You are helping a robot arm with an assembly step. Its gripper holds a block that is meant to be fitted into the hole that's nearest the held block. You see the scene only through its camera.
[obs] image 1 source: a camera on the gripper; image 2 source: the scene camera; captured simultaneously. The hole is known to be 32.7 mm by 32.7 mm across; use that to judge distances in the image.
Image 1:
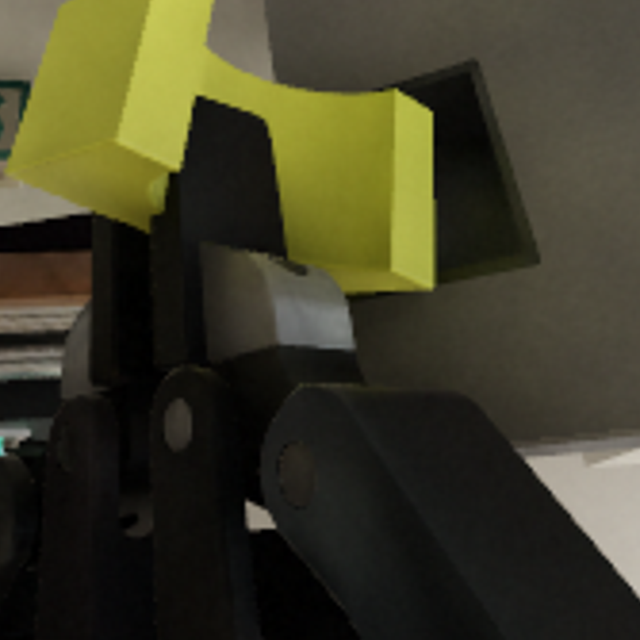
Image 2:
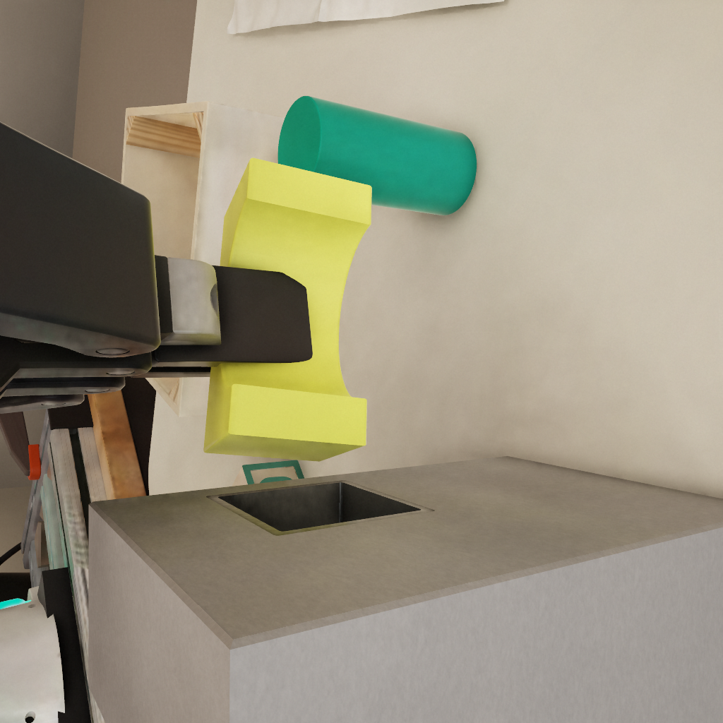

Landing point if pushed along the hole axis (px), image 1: (391, 218)
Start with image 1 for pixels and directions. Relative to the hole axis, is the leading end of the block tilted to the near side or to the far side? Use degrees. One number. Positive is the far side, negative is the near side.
-17
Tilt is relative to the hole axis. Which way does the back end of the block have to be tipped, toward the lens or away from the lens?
Toward the lens
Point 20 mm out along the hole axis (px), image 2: (317, 411)
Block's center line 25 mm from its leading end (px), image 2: (286, 340)
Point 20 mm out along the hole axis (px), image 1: (364, 148)
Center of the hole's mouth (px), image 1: (410, 177)
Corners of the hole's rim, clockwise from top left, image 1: (318, 118), (469, 70), (525, 253), (347, 290)
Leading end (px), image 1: (364, 203)
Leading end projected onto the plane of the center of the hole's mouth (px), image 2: (280, 501)
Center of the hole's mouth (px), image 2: (316, 503)
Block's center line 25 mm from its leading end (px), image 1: (261, 151)
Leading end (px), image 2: (280, 449)
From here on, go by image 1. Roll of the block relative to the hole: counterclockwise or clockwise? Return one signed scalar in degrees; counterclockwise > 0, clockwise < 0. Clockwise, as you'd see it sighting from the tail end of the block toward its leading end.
-11
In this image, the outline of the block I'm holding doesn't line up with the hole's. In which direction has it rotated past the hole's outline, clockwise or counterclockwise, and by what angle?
Clockwise, 11°.
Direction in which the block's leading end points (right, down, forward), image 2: [-0.02, 0.96, -0.27]
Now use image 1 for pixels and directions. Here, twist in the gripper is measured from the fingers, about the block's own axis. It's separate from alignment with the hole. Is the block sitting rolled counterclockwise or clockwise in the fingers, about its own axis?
Clockwise
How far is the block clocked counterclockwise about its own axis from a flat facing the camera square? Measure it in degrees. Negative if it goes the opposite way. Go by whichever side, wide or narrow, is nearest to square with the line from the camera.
+26
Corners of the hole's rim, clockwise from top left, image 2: (217, 496), (342, 482), (422, 509), (281, 531)
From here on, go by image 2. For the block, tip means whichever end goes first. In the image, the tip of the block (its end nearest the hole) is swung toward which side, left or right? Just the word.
left
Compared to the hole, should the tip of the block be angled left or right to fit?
Right.
